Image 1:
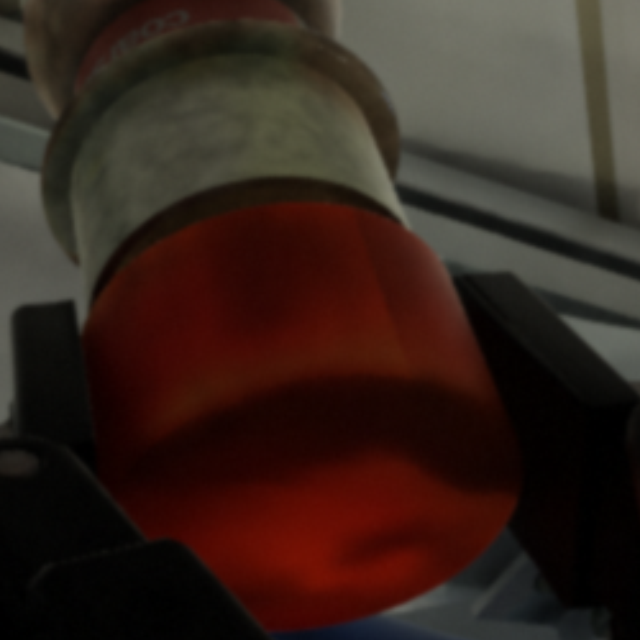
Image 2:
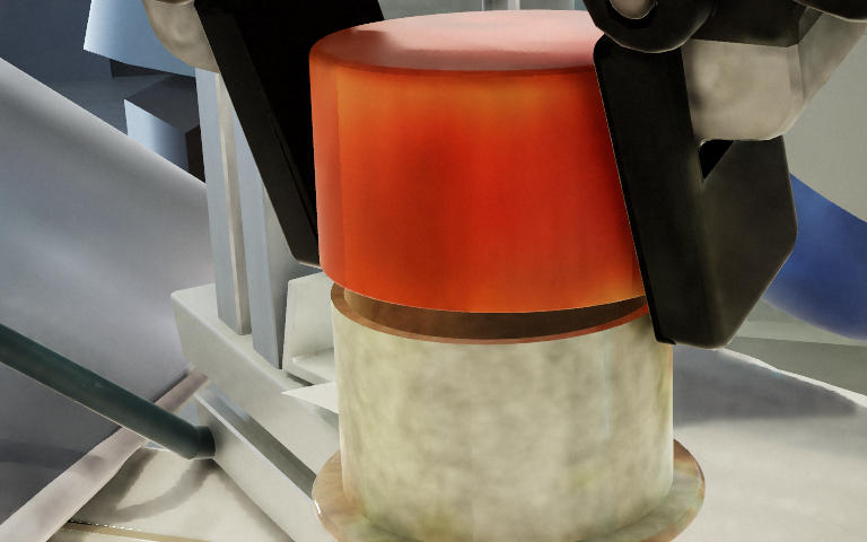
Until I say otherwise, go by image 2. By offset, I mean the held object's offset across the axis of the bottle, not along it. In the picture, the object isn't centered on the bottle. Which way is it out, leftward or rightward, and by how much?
Rightward, 1.2 mm
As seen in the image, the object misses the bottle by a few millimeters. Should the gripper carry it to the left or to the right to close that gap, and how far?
To the left, 1.2 mm
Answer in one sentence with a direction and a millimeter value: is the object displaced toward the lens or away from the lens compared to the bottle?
It is displaced 3.3 mm away from the lens.
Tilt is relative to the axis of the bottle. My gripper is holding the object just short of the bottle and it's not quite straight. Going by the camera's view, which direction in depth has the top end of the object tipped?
Away from the camera
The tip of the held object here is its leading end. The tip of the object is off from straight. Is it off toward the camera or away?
toward
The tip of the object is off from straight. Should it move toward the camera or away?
away
